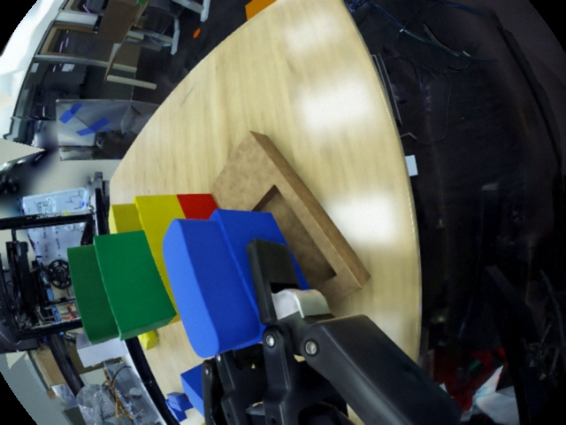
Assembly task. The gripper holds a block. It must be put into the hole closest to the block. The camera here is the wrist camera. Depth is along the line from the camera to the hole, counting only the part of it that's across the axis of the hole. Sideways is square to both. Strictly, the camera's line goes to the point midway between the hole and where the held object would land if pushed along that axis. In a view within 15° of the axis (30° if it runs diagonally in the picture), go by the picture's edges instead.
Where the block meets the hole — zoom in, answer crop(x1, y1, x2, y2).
crop(110, 145, 390, 425)
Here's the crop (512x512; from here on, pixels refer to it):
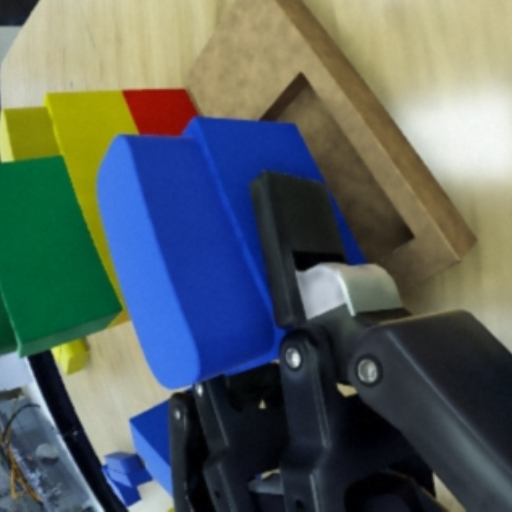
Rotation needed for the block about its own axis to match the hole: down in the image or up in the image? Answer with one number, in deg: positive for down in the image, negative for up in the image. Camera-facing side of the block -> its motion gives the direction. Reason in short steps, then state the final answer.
Across its leading end, its midline runs from (267, 149) to (351, 321)
Matched to the hole, that would run from (266, 150) to (352, 320)
So it's rolled about 1° down in the image
So: -1
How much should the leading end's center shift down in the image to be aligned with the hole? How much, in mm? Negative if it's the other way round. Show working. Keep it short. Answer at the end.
Leading end at (306, 231), hole at (322, 179)
Gap along the axis ≈ 9.6 mm
Pushed straight in, it lands at (324, 223)
Its miss has a component of 42.3 px down in the image
Scale that way ≈ 3.01 px/mm
Offset = 42.3 / 3.01 = 14.1 mm
So: -14.1
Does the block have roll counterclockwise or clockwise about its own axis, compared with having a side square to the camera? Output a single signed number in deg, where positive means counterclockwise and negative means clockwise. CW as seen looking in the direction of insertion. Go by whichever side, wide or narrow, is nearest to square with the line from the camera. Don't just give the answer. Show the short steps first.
Across its leading end, its midline runs from (267, 149) to (351, 321)
Square to the camera, that would run from (285, 136) to (328, 326)
So it's rolled about 18° counterclockwise
So: 18
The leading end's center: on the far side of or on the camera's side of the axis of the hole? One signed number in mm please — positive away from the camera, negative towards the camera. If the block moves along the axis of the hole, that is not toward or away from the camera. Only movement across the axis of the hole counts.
6.2
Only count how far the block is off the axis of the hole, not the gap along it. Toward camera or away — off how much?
6.2 mm away from the camera.
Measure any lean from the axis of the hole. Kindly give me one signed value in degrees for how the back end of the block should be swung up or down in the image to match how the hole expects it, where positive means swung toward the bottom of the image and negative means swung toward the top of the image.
+8°
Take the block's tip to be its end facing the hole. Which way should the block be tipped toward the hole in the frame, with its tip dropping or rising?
rising
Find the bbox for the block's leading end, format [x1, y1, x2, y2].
[244, 121, 389, 335]
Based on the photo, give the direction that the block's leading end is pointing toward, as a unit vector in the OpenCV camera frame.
[0.65, 0.05, 0.76]
